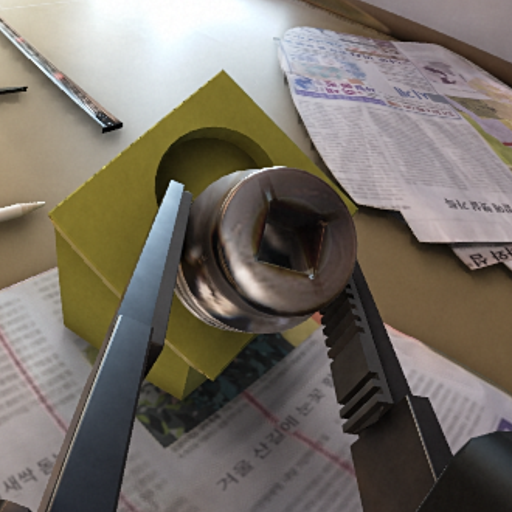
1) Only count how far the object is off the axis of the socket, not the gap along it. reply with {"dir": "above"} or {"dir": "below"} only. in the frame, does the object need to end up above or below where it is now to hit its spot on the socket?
{"dir": "above"}
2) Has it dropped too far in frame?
Yes
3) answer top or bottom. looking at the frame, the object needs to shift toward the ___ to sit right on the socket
top
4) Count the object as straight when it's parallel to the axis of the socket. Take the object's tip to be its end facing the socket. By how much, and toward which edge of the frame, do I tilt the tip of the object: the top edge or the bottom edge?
2° toward the top edge
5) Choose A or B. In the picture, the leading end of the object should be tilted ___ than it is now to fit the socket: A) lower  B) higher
B
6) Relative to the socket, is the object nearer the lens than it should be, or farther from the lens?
Nearer
